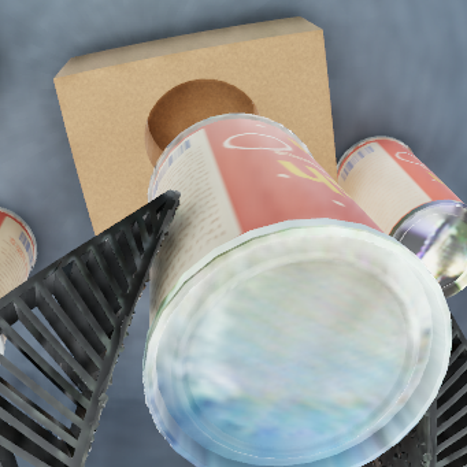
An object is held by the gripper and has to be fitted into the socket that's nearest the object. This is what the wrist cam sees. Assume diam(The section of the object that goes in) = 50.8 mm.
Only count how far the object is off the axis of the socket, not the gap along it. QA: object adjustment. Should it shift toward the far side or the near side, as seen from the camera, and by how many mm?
Far side, 9.4 mm
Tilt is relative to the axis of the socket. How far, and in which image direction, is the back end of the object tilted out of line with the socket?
2° to the right
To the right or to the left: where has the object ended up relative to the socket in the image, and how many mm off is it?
To the right, 6.2 mm
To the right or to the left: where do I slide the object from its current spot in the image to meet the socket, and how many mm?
To the left, 6.2 mm
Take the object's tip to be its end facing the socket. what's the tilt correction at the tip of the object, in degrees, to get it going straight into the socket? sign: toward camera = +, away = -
+5°
